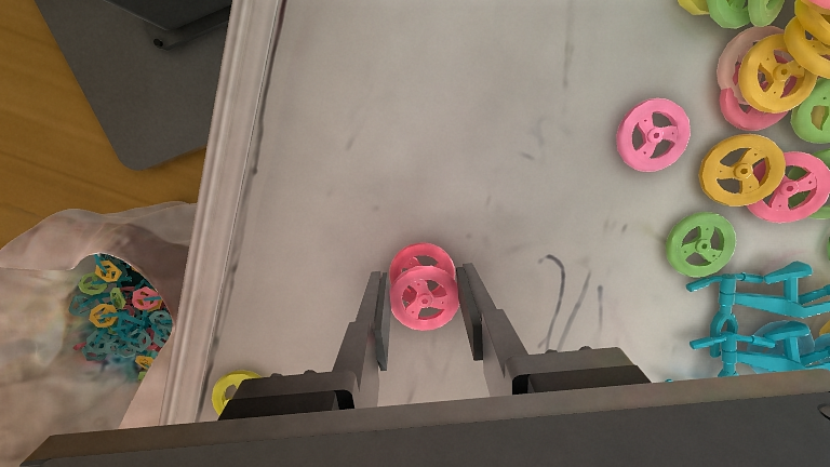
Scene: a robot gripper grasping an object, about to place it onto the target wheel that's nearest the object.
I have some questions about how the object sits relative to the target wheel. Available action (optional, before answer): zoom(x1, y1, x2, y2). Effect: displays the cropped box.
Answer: zoom(350, 180, 520, 350)
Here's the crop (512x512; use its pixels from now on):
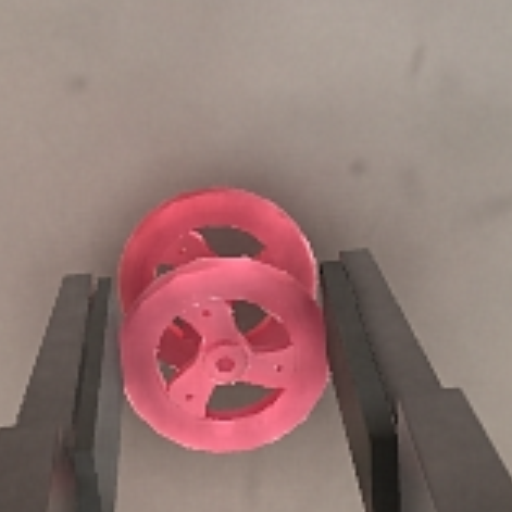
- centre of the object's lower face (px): [223, 347]
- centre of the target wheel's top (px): [217, 289]
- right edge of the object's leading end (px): [328, 340]
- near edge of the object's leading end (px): [218, 252]
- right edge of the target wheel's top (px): [315, 283]
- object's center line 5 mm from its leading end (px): [225, 365]
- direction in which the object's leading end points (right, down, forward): [-0.02, -0.34, 0.94]
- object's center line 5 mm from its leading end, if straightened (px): [224, 360]
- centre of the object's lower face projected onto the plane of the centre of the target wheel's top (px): [222, 321]

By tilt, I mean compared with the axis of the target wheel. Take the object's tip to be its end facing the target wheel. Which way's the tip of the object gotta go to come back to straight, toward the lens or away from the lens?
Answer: Away

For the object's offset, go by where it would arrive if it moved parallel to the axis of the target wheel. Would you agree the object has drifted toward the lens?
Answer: No

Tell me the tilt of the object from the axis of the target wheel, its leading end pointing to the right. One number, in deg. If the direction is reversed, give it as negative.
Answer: -1
